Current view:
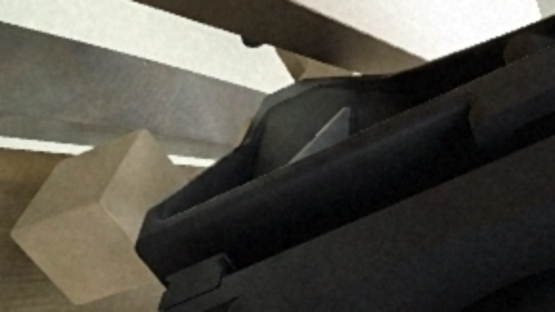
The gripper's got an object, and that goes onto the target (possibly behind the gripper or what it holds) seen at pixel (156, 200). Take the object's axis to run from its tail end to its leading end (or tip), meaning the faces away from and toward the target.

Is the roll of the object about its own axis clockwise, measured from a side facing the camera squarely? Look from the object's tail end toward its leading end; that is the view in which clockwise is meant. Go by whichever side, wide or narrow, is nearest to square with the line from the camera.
no
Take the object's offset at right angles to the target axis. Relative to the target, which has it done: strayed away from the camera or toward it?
away
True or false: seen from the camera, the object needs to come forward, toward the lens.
True
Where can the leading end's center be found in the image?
[287, 127]
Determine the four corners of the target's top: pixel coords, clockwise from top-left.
[144, 123], [204, 200], [169, 283], [99, 200]
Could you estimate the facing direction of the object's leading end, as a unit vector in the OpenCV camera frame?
[-0.88, 0.32, 0.34]
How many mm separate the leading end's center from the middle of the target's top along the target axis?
33.3 mm
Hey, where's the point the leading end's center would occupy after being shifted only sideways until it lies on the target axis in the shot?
[267, 161]
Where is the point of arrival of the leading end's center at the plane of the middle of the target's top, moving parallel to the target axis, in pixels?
[184, 165]
